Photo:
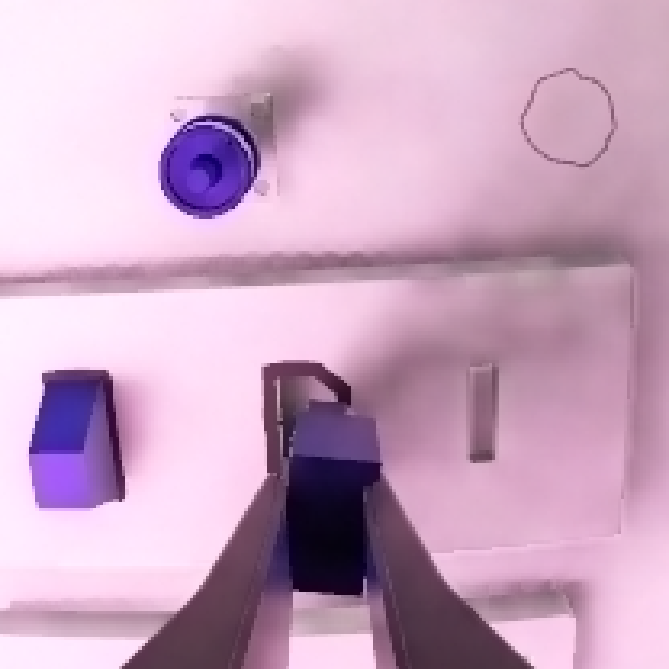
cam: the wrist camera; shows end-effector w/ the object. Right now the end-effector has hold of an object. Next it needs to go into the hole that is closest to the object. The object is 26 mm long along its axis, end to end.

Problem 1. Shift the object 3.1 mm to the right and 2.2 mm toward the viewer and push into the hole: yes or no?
No. That move goes the wrong way. Move the object 3.1 mm to the left and 2.2 mm toward the viewer. Then guide it straight in.
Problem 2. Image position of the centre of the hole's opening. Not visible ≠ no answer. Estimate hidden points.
(308, 428)
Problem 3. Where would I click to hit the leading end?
(328, 449)
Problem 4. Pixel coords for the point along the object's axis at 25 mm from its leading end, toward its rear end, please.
(327, 523)
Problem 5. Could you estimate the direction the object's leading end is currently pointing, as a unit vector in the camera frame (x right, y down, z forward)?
[0.03, -0.17, 0.98]
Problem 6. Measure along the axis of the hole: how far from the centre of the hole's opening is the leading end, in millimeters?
3.6 mm
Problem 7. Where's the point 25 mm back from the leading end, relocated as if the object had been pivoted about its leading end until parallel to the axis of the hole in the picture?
(331, 525)
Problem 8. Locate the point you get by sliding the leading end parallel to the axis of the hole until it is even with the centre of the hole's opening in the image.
(327, 440)
